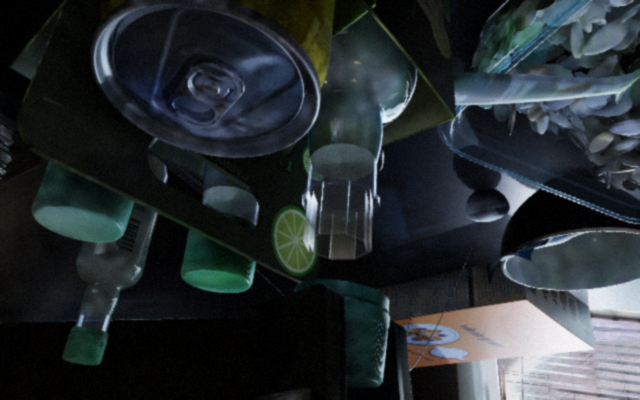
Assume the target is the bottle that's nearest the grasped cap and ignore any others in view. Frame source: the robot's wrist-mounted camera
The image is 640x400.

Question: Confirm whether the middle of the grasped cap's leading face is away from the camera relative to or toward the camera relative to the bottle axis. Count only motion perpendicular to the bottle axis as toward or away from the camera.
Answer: Toward

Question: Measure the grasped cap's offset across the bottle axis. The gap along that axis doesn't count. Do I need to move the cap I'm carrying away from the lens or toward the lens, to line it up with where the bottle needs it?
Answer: I need to move it away from the lens.

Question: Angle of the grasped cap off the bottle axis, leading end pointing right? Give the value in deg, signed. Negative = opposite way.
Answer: 4

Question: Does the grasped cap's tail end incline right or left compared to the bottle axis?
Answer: Left

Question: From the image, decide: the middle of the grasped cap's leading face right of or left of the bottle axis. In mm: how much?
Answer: Right, 2 mm

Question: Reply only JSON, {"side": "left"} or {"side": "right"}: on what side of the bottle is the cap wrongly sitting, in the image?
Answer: {"side": "right"}

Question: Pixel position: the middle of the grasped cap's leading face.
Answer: (341, 295)

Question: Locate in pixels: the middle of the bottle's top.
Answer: (337, 246)

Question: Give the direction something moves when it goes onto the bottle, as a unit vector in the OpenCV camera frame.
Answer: [0.08, -0.87, 0.49]

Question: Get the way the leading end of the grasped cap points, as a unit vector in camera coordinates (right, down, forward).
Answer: [0.15, -0.88, 0.46]

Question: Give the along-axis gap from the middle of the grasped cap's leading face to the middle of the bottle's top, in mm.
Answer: 18 mm

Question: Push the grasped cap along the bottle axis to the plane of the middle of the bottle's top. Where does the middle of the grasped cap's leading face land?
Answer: (345, 232)
